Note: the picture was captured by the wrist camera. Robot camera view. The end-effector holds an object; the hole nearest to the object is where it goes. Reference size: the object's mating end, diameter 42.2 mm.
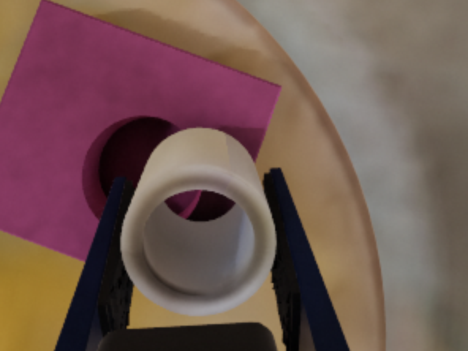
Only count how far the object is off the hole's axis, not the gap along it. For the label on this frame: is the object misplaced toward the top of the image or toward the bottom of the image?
Bottom

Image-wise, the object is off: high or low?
Low

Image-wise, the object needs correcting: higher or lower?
Higher

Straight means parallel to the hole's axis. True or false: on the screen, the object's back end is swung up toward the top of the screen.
False

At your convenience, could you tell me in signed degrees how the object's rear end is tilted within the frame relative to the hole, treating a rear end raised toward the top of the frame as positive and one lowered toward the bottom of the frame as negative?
-13°

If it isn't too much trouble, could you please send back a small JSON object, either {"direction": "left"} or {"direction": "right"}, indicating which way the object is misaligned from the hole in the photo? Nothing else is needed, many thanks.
{"direction": "right"}

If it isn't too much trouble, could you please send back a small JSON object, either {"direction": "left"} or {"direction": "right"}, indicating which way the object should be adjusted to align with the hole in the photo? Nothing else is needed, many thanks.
{"direction": "left"}

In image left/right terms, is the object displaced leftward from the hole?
No
